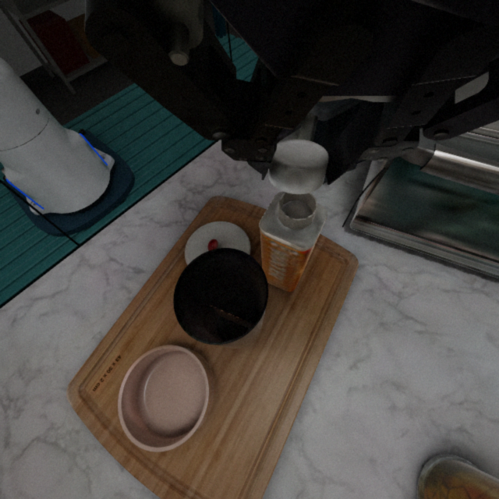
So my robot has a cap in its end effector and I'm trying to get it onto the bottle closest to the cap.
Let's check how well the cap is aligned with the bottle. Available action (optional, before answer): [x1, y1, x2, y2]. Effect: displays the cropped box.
[200, 110, 350, 260]
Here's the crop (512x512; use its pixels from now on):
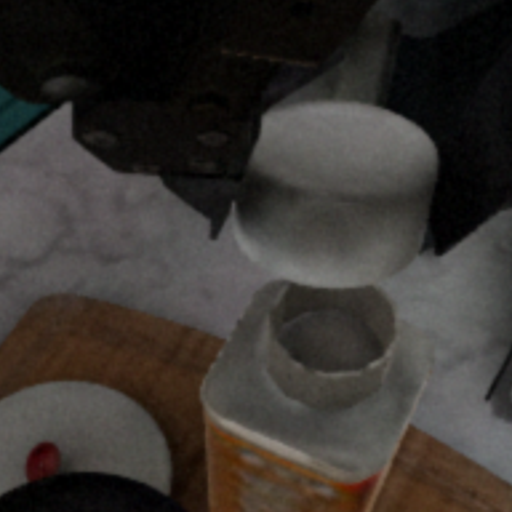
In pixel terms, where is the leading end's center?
[326, 232]
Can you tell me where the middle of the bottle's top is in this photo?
[334, 321]
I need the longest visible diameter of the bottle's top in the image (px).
134
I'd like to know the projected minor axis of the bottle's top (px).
107
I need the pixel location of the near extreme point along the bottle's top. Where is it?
[324, 377]
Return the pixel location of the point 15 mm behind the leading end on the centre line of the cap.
[336, 171]
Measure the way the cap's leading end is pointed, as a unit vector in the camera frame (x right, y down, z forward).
[0.00, 0.64, 0.77]
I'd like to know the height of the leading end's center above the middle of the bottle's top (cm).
4.61
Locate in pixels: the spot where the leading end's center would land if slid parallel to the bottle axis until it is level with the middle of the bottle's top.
[307, 349]
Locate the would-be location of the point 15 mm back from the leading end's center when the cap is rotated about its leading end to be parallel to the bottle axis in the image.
[334, 183]
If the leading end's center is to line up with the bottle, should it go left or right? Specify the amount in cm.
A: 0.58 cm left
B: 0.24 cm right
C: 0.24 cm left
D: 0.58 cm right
D
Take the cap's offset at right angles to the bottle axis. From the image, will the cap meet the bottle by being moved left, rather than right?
No
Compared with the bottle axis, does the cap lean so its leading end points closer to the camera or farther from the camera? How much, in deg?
14.4° closer
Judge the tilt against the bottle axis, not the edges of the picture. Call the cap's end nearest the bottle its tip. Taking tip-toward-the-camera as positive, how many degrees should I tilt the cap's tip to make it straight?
-14.4 degrees
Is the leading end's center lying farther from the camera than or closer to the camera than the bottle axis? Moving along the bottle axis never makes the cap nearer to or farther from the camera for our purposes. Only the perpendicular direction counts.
closer
